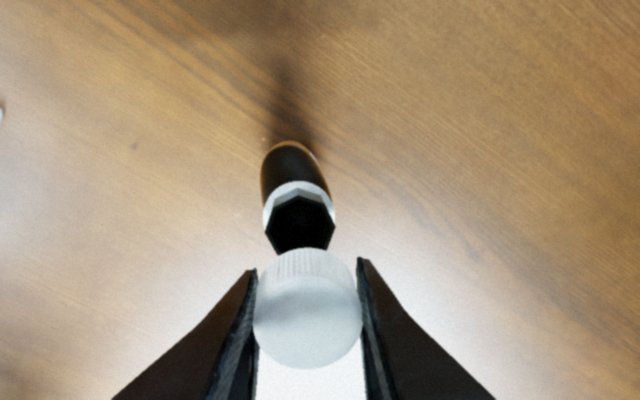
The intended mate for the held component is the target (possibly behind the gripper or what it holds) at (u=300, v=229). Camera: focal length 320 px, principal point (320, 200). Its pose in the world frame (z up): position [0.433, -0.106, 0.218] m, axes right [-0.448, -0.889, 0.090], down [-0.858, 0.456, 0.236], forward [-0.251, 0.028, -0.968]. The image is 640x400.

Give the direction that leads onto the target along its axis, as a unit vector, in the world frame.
[0.00, 0.00, -1.00]
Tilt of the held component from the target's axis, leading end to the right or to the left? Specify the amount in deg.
Right, 1°
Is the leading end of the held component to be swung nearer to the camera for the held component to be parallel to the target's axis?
No
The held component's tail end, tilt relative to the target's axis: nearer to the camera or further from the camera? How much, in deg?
Further, 2°
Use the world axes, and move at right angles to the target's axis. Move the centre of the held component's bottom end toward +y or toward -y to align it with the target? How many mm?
-y, 5.6 mm
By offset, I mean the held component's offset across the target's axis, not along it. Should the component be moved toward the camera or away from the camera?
toward the camera
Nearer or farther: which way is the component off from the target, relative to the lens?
Farther
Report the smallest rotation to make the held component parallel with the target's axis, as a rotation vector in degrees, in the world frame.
[1, 2, 0]
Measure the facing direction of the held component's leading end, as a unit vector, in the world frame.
[0.03, -0.03, -1.00]
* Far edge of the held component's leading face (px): (310, 333)
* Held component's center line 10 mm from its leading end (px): (307, 311)
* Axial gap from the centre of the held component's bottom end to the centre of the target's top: 18.1 mm
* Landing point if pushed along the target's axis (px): (304, 267)
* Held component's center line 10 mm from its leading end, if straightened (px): (308, 310)
